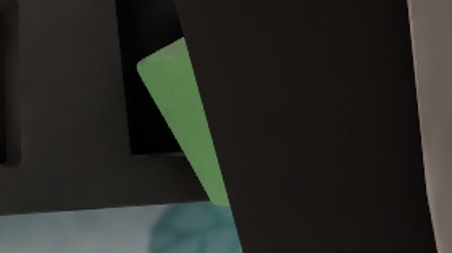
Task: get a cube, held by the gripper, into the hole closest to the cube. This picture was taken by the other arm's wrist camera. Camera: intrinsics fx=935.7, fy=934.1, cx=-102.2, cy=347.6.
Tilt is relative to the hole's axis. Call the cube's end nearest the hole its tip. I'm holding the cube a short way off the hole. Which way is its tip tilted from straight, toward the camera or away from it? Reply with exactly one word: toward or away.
toward
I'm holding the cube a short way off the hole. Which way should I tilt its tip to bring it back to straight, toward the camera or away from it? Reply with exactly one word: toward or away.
away
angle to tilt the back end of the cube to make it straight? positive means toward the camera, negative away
+4°
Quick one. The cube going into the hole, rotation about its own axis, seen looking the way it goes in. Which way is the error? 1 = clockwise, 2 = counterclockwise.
2
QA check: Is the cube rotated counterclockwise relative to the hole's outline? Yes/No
Yes
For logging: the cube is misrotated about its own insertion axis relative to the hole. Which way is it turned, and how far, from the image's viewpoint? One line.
counterclockwise 24 degrees
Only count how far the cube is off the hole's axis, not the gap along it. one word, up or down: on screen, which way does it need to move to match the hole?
up
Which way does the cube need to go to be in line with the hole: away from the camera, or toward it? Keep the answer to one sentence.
It needs to go toward the camera.
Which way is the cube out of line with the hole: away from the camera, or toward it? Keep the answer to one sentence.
It is out of line away from the camera.
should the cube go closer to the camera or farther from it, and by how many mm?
closer to the camera, 6.3 mm
